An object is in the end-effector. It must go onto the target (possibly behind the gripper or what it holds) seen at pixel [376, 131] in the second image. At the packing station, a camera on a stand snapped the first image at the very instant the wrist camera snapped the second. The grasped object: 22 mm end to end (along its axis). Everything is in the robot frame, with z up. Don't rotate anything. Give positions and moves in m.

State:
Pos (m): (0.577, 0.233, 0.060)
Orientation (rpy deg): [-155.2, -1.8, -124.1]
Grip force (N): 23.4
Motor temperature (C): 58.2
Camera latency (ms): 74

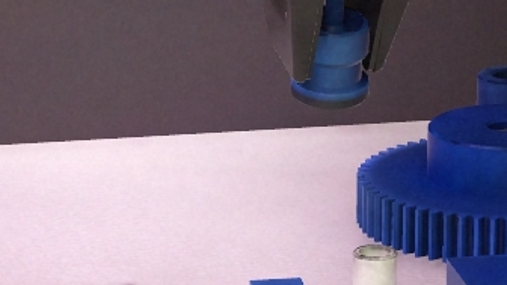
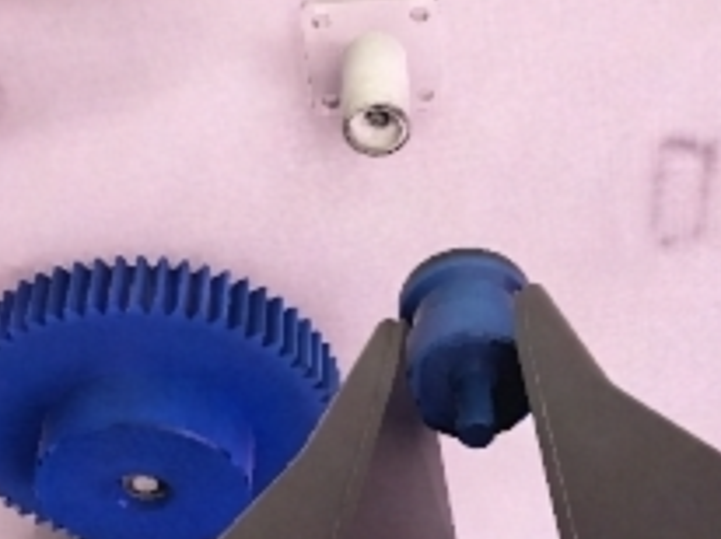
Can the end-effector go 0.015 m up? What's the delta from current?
(0.000, 0.000, 0.015)
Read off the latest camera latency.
74 ms
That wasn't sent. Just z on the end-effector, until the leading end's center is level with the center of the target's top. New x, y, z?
(0.577, 0.233, 0.029)
